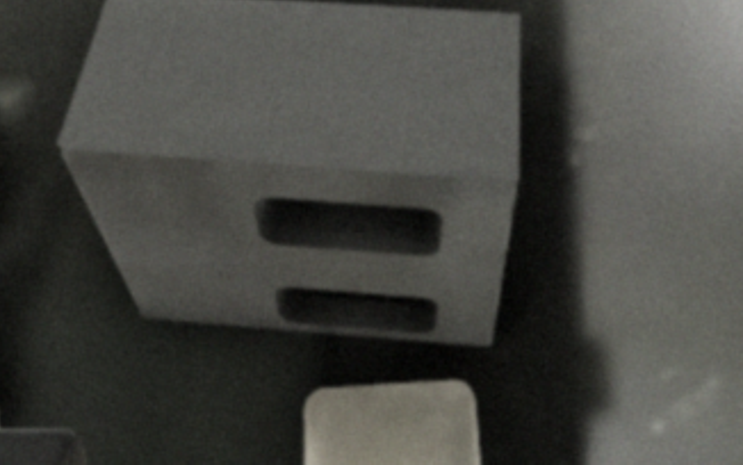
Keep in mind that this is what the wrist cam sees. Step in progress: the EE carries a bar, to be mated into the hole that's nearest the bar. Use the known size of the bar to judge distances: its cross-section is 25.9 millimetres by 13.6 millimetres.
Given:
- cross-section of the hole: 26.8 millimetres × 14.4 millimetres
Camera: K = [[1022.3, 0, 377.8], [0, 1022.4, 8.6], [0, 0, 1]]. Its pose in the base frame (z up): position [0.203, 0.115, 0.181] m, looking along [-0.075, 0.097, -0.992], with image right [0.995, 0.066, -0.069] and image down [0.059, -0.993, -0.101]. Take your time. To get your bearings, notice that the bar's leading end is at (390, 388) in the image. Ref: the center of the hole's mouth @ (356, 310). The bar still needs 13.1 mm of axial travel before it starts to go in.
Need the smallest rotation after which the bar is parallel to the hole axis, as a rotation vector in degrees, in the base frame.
[-9, -4, -7]

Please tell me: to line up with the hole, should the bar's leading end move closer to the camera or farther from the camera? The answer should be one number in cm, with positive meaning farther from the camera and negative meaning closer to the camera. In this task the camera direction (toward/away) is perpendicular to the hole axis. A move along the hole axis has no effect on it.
+0.3

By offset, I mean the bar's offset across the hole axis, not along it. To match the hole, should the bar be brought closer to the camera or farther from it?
Farther

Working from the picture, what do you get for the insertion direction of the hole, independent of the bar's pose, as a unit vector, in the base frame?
[0.00, 0.83, -0.56]

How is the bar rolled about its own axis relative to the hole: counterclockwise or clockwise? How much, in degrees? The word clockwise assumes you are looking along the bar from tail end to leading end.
counterclockwise, 5°

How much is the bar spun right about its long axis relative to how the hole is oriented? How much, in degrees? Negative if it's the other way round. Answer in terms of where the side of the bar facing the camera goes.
-5

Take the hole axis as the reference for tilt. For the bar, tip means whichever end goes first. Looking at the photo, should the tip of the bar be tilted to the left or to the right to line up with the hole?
To the right.

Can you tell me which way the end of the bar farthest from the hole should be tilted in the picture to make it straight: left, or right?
Left

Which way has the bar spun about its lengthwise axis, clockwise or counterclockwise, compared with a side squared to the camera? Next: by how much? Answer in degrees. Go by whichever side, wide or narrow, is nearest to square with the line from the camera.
counterclockwise, 5°

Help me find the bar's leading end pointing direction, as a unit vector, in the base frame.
[-0.14, 0.90, -0.41]

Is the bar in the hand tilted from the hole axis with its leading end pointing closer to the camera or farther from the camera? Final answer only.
closer

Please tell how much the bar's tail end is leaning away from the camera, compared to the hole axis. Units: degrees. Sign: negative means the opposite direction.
+9
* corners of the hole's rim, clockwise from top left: (271, 285), (438, 299), (436, 334), (280, 321)
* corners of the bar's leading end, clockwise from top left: (304, 387), (468, 374), (471, 389), (318, 401)
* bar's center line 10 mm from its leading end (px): (394, 458)
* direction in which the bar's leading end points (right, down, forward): [-0.05, -0.86, 0.51]
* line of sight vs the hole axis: 67°
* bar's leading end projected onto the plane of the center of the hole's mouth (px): (397, 306)
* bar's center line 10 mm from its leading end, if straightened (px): (384, 456)
